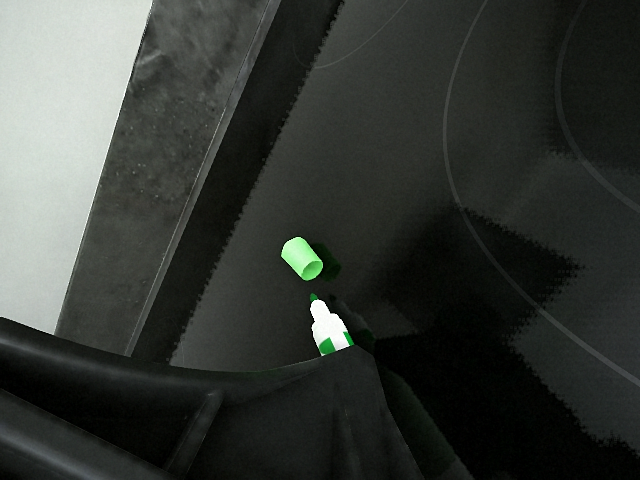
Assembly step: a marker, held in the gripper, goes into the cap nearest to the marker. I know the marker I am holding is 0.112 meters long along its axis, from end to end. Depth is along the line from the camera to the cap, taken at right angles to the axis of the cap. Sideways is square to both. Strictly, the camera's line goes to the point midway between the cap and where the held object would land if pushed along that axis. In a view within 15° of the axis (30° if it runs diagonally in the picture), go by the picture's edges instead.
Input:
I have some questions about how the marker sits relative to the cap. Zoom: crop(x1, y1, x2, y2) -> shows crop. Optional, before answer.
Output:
crop(240, 230, 350, 340)
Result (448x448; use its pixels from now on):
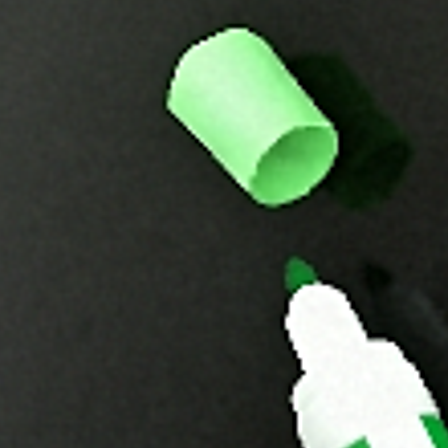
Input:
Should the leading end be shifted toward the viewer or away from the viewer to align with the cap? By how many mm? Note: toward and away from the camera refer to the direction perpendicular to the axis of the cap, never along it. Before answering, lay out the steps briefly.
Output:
Leading end at [292, 261], cap at [295, 164]
Gap along the axis ≈ 8.3 mm
Pushed straight in, it lands at [264, 224]
Its miss has a component of 26.1 px away from the viewer
Scale that way ≈ 3.88 px/mm
Offset = 26.1 / 3.88 = 6.7 mm
Answer: toward, 6.7 mm
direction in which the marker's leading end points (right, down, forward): [-0.40, -0.66, 0.64]
